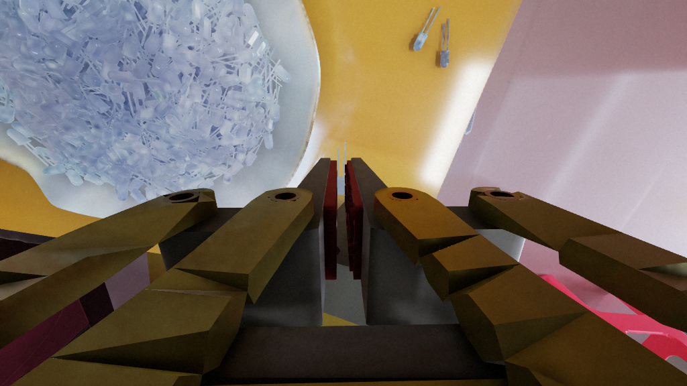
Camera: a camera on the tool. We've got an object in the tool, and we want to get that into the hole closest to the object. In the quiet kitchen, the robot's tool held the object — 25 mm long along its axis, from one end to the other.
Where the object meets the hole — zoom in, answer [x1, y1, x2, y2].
[260, 130, 430, 300]
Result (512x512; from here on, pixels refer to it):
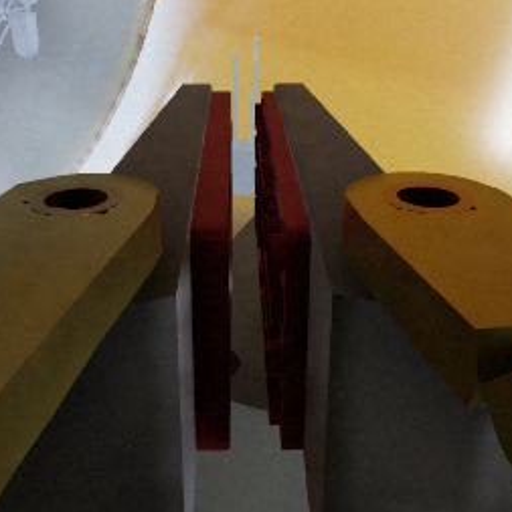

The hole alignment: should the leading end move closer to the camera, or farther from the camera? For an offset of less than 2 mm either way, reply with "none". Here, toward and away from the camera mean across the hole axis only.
Closer

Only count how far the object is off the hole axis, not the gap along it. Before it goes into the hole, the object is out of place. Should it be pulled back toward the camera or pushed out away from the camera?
Pulled back

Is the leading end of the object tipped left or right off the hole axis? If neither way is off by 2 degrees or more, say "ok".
ok

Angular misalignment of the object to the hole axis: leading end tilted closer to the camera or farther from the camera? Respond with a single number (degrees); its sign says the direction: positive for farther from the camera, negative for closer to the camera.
1
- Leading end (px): [241, 194]
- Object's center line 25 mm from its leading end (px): [246, 38]
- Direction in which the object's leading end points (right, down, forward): [-0.03, 0.92, 0.40]
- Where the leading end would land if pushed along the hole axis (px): [238, 346]
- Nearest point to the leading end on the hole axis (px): [215, 206]
